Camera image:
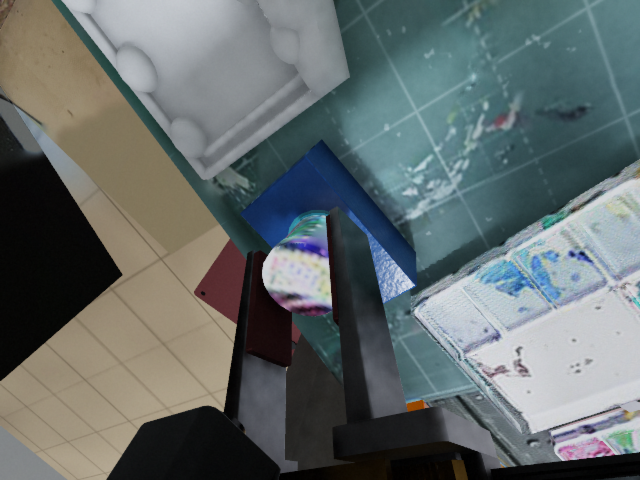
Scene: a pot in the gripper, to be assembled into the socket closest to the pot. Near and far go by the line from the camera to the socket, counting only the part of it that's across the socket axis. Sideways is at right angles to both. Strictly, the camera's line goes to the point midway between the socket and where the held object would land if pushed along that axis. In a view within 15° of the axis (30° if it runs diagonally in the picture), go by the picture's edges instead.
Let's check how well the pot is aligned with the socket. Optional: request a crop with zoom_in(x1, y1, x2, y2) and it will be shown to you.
zoom_in(240, 150, 420, 330)
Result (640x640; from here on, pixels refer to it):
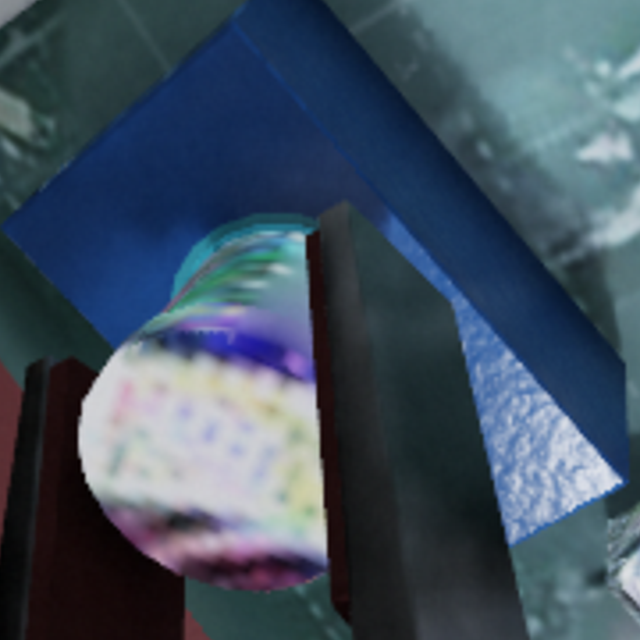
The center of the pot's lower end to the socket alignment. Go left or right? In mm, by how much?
Left, 0.6 mm
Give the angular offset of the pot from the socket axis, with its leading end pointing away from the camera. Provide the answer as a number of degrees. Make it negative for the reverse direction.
-1
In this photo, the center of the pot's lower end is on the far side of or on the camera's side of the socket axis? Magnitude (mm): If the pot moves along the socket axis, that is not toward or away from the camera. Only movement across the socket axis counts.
Camera's side, 10.0 mm
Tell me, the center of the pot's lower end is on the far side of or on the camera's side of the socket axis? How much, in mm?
Camera's side, 10.0 mm
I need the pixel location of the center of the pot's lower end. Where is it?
(290, 332)
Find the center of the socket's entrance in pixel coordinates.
(288, 326)
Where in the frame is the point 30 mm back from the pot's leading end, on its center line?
(225, 467)
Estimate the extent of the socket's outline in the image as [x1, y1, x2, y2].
[181, 223, 398, 421]
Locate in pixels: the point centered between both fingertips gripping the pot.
(236, 343)
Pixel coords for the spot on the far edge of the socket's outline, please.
(249, 410)
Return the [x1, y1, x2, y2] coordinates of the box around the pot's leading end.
[184, 230, 401, 426]
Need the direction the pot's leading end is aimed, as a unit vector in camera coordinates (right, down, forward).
[0.23, -0.47, 0.85]
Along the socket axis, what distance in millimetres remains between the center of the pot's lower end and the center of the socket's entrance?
17.9 mm
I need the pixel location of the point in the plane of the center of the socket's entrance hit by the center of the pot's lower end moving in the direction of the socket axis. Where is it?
(318, 271)
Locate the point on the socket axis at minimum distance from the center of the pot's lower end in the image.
(258, 390)
